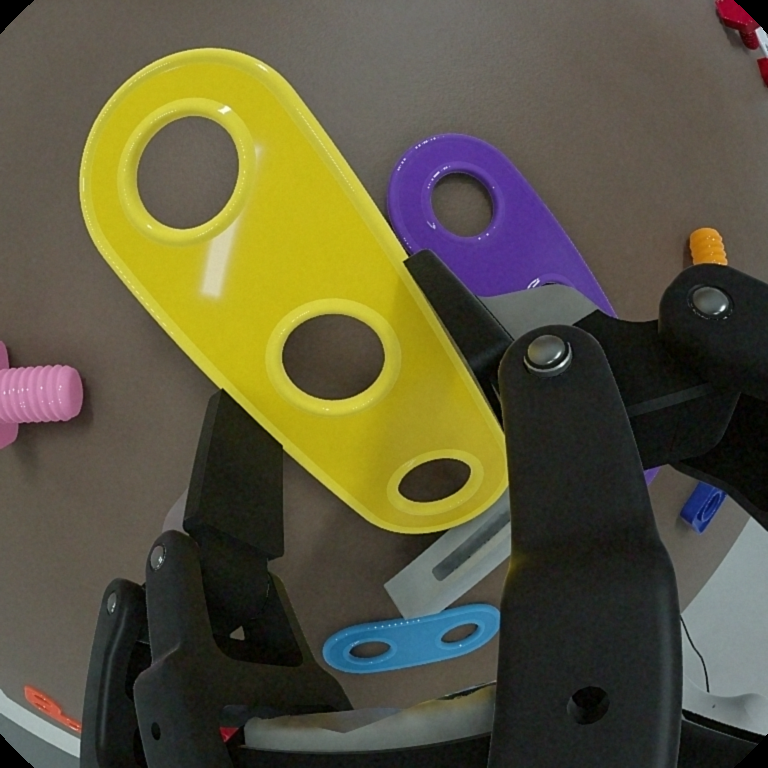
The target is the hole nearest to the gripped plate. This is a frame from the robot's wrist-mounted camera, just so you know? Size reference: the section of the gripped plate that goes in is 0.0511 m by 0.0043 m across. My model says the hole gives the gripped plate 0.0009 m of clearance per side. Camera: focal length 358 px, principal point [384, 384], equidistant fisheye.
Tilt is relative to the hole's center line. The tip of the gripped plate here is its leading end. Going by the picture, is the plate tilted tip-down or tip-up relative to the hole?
tip-down

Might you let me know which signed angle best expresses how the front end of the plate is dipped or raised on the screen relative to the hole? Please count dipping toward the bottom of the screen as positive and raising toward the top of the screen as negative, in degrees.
+16°

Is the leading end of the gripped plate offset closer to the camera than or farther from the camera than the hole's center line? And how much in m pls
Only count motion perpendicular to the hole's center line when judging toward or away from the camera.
farther, 0.0086 m

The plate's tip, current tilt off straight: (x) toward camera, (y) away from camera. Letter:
x

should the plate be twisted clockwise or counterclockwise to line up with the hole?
counterclockwise

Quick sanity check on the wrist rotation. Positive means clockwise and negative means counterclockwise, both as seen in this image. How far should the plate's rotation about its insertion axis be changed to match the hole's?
-16°
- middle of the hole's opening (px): [487, 530]
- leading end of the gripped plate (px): [465, 517]
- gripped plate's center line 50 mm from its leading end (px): [396, 436]
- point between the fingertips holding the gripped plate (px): [331, 348]
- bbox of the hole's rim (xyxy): [430, 472, 547, 583]
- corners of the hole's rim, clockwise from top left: [430, 570], [535, 472], [547, 484], [439, 583]
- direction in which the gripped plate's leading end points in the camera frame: [0.52, 0.68, 0.51]
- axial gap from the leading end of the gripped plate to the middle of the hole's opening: 0.0030 m
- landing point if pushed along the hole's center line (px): [468, 518]
